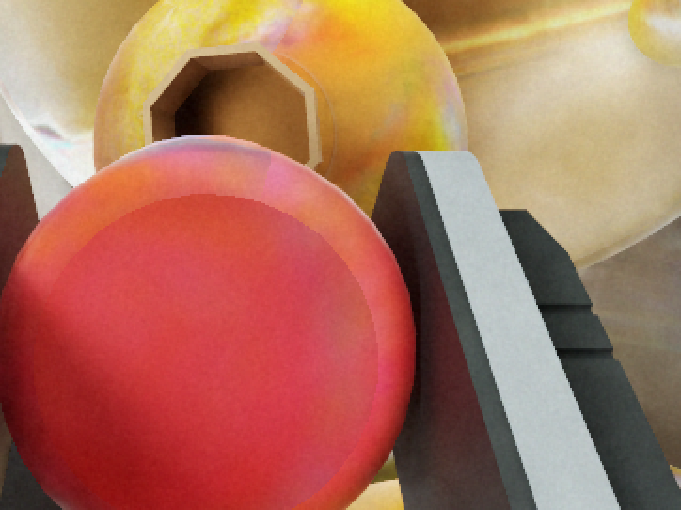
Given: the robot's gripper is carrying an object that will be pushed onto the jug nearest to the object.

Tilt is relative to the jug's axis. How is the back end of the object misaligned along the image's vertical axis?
Tilted down

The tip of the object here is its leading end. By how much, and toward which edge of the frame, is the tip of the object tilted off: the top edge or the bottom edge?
4.1° toward the top edge

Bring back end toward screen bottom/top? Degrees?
Toward screen top, 4.1°

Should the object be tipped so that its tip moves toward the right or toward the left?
Its tip should move toward the right.

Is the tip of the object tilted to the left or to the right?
The tip is tilted to the left.

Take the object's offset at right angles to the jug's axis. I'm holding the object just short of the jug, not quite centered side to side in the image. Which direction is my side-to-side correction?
Leftward.

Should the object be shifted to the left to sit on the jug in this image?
Yes

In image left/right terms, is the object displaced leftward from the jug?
No

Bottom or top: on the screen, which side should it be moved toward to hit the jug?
top
